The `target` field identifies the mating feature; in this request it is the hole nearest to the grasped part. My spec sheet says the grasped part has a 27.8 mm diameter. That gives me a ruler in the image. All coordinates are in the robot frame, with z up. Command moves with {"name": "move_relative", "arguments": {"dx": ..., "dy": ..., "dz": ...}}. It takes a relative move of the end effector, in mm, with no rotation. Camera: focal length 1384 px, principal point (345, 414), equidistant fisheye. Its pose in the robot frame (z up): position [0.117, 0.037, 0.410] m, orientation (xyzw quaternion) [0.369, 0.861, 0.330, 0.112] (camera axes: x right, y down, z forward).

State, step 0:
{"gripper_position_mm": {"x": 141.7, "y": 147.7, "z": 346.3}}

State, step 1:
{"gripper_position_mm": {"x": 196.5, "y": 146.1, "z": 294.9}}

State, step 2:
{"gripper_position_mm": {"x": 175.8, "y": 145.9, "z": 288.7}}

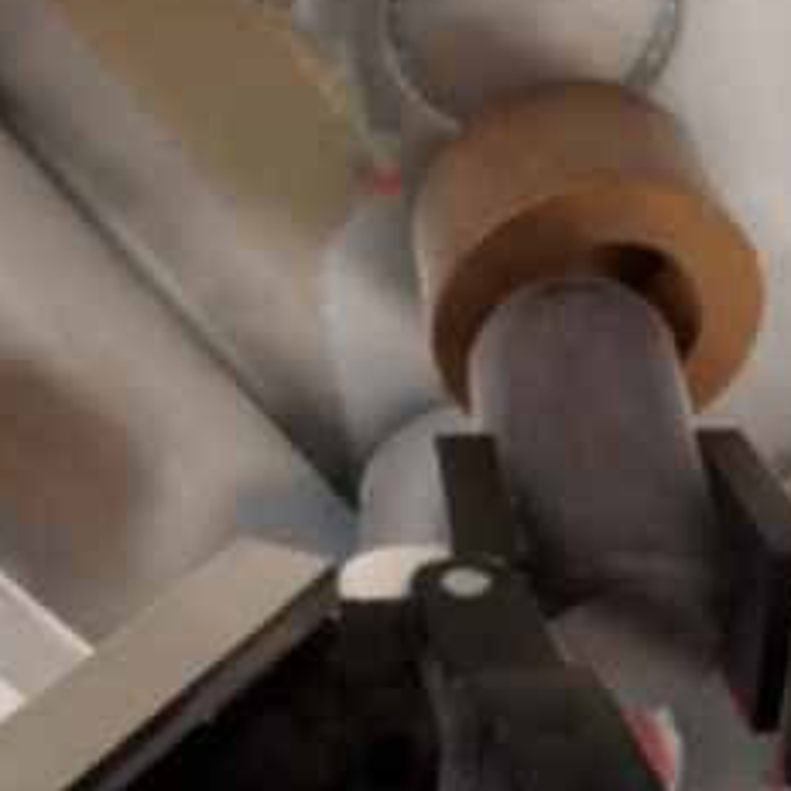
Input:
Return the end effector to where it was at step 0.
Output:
{"name": "move_relative", "arguments": {"dx": -34.1, "dy": 1.8, "dz": 57.6}}
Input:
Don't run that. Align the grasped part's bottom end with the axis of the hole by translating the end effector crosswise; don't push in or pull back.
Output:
{"name": "move_relative", "arguments": {"dx": -4.3, "dy": 2.7, "dz": 0.0}}
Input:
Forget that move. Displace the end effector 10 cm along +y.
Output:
{"name": "move_relative", "arguments": {"dx": 0.0, "dy": 100.0, "dz": 0.0}}
